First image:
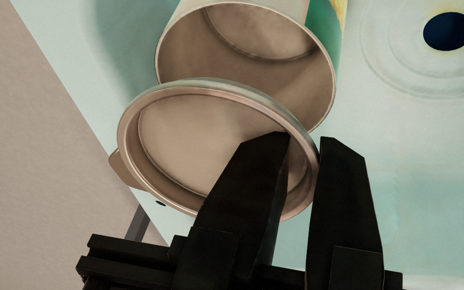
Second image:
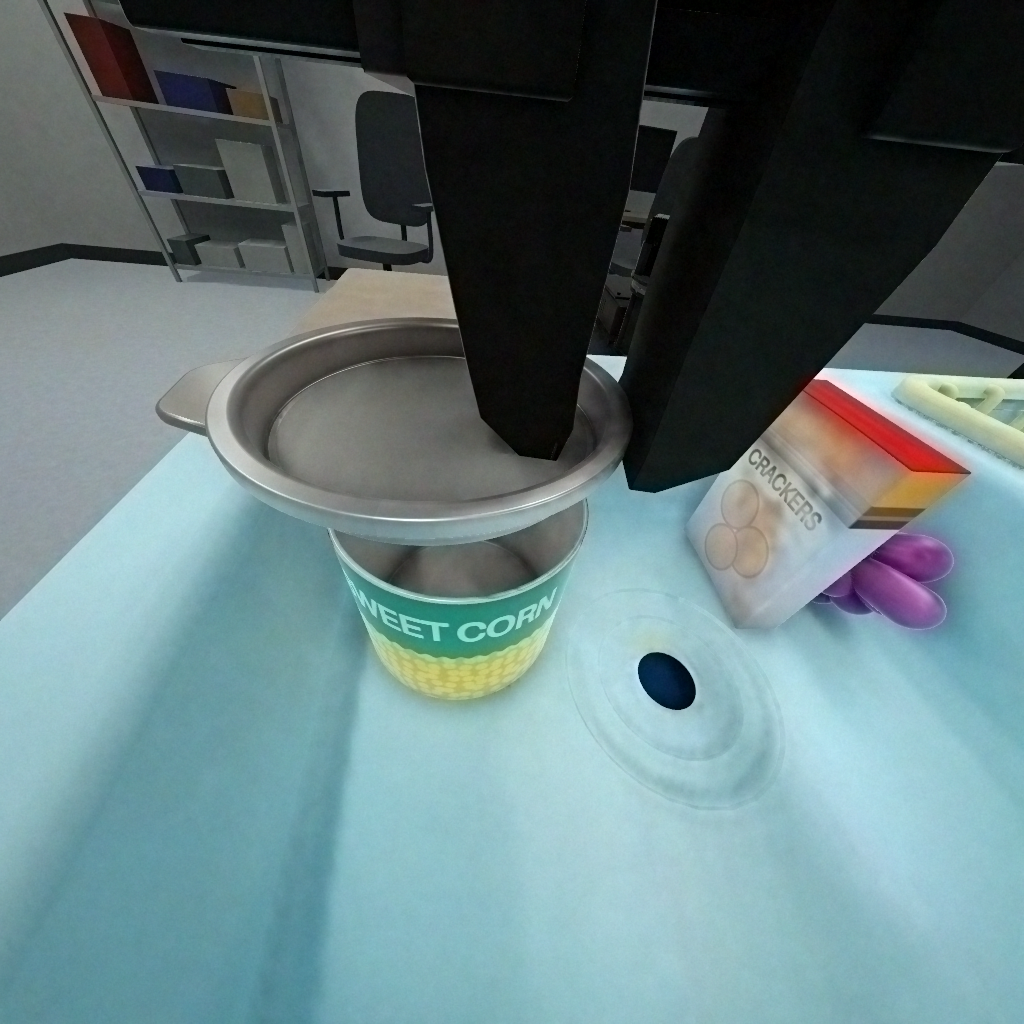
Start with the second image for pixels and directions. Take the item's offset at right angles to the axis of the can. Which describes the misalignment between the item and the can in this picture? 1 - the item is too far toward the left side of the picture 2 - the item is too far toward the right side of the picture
1

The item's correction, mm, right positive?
4 mm

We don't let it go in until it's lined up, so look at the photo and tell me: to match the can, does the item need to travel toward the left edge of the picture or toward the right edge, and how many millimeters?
Toward the right edge, 4 mm

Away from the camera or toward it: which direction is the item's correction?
Away from the camera.

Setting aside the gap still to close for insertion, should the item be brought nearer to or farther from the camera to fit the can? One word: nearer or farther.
farther

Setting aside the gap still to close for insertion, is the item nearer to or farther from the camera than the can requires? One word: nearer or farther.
nearer
